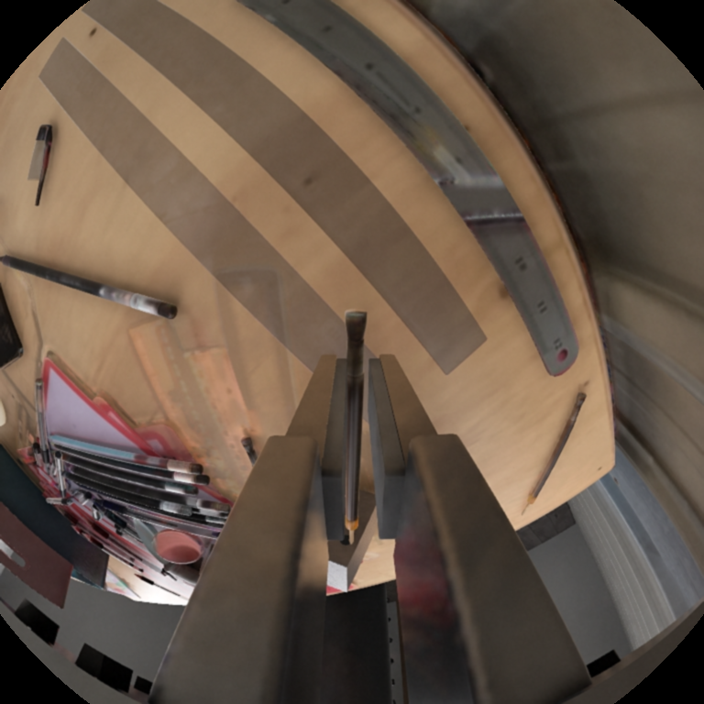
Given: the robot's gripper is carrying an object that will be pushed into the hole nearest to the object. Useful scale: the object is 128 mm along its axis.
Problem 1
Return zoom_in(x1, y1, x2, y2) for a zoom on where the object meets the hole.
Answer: zoom_in(290, 490, 390, 590)
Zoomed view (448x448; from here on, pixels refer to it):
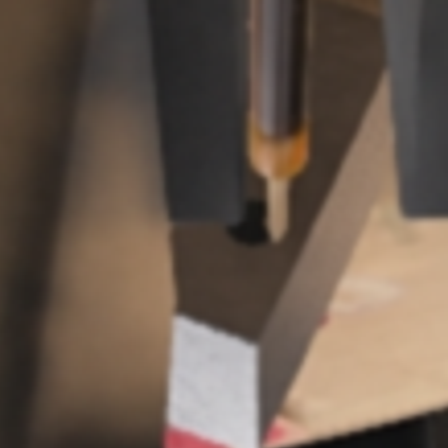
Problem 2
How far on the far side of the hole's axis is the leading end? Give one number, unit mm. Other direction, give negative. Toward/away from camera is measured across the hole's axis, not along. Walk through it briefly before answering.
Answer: Leading end at [276, 238], hole at [252, 222]
Gap along the axis ≈ 1.7 mm
Pushed straight in, it lands at [276, 243]
Its miss has a component of 21.5 px closer to the camera
Scale that way ≈ 6.9 px/mm
Offset = 21.5 / 6.9 = 3.1 mm
Answer: -3.1
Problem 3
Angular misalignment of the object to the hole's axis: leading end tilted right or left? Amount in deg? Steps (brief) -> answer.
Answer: Leading end at [276, 238]
30 mm back along its center line: [279, 115]
If it were straight, that would be at [279, 115]
The difference has a component of 0.0 px right
At about 9.66 px/mm, that's 0.0 / 9.66 = 0.0 mm
Its tail end leans asin(0.0 / 30) = 0° that way
Answer: 0°
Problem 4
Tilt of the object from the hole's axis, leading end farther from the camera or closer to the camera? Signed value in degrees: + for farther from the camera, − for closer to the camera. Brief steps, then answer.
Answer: If it were straight, the object would be seen about 26° from end-on
It's seen about 26° from end-on
Its tail end leans 26 - 26 = 0°
Answer: 0
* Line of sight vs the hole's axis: 27°
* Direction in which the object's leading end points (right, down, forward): [-0.01, 0.89, 0.46]
